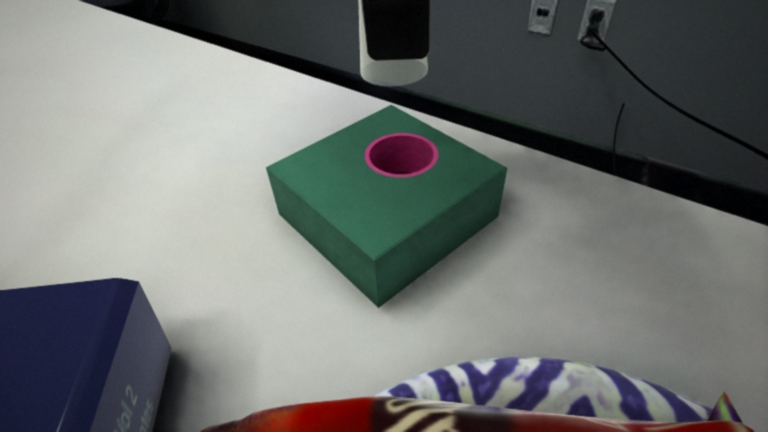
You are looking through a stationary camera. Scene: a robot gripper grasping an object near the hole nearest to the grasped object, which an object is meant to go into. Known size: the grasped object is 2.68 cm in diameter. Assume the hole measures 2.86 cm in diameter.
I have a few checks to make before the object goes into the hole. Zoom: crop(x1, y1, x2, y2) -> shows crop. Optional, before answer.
crop(280, 20, 500, 240)
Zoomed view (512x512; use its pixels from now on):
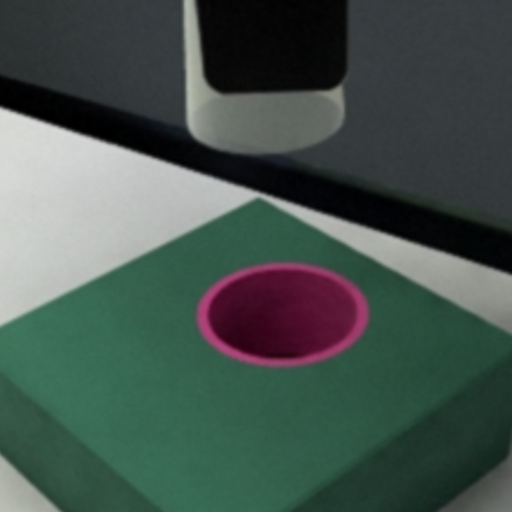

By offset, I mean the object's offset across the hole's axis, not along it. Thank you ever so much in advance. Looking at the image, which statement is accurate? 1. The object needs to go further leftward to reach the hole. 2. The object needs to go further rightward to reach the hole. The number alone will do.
2

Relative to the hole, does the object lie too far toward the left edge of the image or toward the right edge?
It lies too far toward the left edge.

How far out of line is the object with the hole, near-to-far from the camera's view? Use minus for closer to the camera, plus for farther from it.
+6.4 mm

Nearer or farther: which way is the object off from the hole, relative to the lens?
Farther

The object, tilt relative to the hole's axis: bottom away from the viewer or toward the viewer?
toward

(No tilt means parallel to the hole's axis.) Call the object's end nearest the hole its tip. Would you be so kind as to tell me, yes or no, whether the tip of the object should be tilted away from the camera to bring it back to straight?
Yes
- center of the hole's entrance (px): (282, 311)
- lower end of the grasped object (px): (265, 119)
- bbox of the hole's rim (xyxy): [208, 269, 358, 359]
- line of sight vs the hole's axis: 54°
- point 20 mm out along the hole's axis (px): (280, 220)
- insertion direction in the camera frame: [0.04, 0.72, 0.70]
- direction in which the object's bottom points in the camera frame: [0.07, 0.74, 0.67]
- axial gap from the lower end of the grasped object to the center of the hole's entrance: 36.0 mm
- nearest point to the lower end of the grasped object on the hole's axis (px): (279, 136)
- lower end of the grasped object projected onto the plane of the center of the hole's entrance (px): (270, 292)
